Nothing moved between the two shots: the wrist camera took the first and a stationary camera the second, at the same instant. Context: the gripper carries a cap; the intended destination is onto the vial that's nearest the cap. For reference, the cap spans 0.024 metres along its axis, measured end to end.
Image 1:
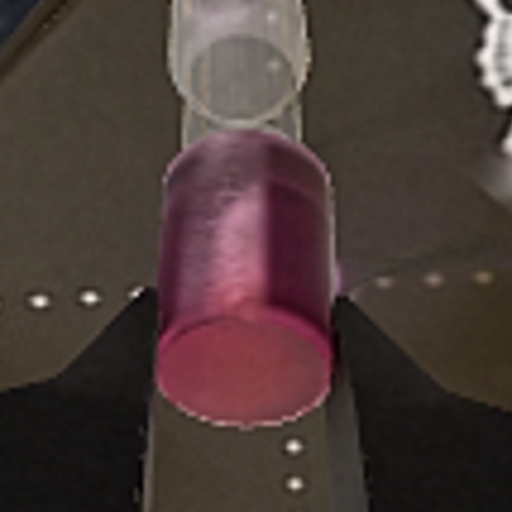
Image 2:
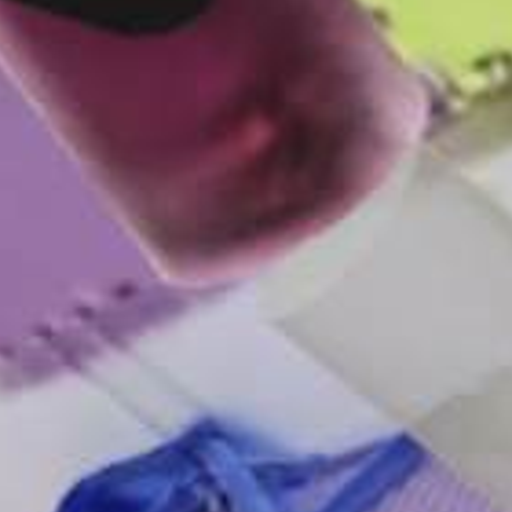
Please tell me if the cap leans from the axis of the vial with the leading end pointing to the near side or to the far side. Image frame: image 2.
Far side
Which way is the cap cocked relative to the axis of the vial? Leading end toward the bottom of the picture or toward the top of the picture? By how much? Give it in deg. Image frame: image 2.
14 degrees down
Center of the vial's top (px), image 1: (243, 174)
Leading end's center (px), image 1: (247, 191)
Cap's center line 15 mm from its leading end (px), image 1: (244, 303)
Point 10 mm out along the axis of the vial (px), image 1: (245, 224)
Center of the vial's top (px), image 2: (336, 224)
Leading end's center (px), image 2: (292, 184)
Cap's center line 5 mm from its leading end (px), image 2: (238, 111)
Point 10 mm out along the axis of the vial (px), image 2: (192, 108)
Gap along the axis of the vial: 3.2 mm
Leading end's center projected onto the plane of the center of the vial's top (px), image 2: (337, 221)
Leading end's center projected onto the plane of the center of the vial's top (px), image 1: (246, 175)
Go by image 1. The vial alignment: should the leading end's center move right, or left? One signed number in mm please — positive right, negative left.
-0.3
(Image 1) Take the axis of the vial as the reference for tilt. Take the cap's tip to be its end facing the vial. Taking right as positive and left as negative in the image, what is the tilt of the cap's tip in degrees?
2°
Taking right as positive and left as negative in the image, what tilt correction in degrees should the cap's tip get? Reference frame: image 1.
-2°
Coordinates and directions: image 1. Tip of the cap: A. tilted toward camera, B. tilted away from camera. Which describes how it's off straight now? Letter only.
A
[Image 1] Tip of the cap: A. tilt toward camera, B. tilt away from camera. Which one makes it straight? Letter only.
B
